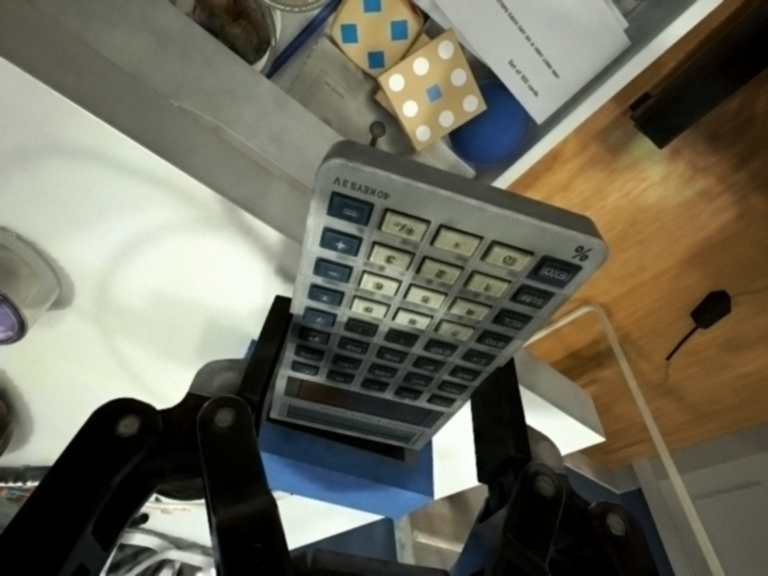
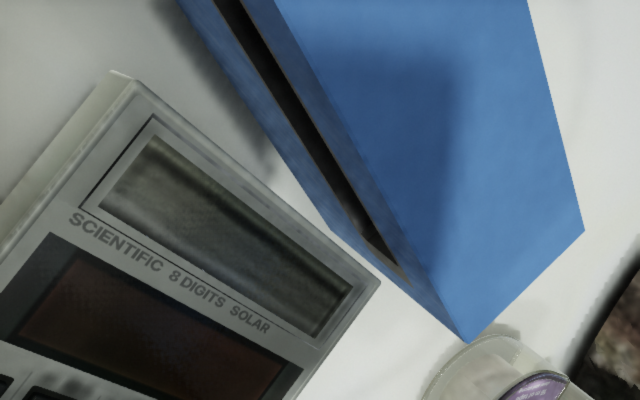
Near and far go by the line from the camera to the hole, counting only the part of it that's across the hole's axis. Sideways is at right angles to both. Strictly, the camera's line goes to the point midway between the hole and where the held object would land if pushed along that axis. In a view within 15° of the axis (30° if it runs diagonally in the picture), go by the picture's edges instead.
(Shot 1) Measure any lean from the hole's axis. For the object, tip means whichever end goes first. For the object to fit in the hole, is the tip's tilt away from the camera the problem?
Yes

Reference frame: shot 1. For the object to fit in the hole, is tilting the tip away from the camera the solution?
No

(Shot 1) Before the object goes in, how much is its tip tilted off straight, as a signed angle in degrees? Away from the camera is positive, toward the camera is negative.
+9.9°

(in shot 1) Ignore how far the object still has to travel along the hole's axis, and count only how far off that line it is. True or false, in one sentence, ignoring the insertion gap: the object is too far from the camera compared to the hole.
False, it is not too far from the camera.

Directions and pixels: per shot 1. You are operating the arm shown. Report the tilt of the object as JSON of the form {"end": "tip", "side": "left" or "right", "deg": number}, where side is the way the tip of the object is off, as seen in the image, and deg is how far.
{"end": "tip", "side": "right", "deg": 7.0}
